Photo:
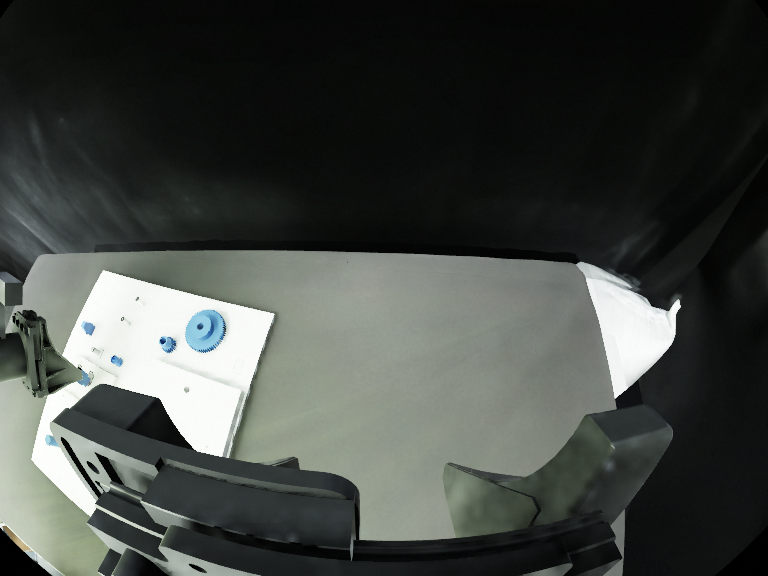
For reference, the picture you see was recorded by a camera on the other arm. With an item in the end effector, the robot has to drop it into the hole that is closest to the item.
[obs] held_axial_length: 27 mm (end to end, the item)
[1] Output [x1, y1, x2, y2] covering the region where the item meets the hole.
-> [40, 350, 140, 450]
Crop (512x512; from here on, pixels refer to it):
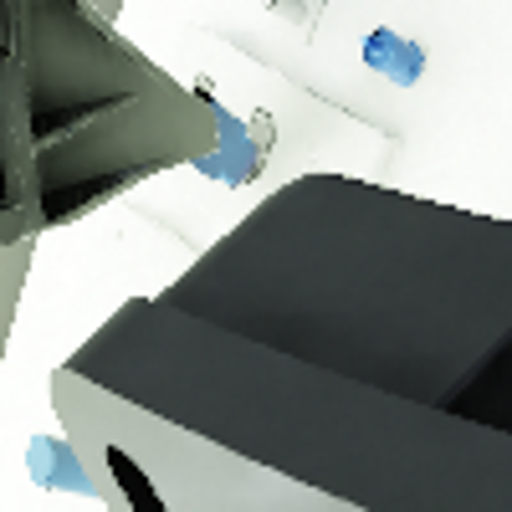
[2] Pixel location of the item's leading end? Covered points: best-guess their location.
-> (243, 165)
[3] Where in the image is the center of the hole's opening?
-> (255, 147)
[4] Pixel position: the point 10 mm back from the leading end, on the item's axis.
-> (222, 148)
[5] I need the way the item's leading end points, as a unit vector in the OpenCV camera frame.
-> [-0.01, 0.68, 0.73]
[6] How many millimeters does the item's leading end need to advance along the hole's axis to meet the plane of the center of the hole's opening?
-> 6.7 mm
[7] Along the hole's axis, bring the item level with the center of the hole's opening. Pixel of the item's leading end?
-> (257, 172)
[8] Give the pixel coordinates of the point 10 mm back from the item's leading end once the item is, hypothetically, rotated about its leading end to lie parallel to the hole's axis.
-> (221, 155)
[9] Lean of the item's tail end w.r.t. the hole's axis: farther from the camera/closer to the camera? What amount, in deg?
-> Can't tell exactly from this view: somewhere between 19 degrees closer and 12 degrees farther. A closer look or another angle would help.
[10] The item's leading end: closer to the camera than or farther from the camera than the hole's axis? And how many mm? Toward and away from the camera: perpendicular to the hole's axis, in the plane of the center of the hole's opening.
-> Unclear from this view: probably between 13.0 mm closer and 2.0 mm closer. A closer look or another angle would help.
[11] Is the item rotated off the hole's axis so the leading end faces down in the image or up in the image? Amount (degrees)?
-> Hard to tell from this view: probably between 1 degree down and 32 degrees down. I'd look again from closer, or from another side.
